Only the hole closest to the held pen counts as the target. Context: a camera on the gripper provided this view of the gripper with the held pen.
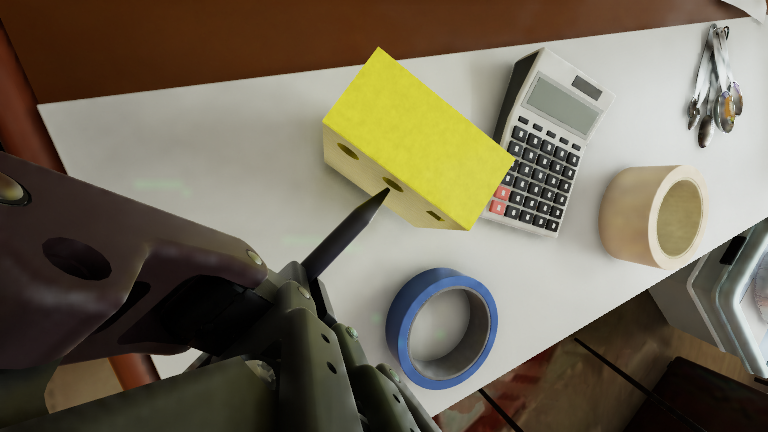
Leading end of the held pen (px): [388, 188]
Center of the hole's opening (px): [392, 184]
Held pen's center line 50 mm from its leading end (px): [315, 264]
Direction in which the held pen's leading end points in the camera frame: [0.66, -0.70, 0.27]
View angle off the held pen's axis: 70.0°
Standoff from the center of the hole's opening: 2.3 mm
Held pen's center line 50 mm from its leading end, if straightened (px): [329, 274]
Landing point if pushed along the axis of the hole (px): [391, 185]
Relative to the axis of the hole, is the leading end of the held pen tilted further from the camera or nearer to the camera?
Further
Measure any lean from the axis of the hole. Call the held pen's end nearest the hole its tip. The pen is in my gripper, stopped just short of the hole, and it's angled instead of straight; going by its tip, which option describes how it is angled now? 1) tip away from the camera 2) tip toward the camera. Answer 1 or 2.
1
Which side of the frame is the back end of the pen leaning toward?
Left
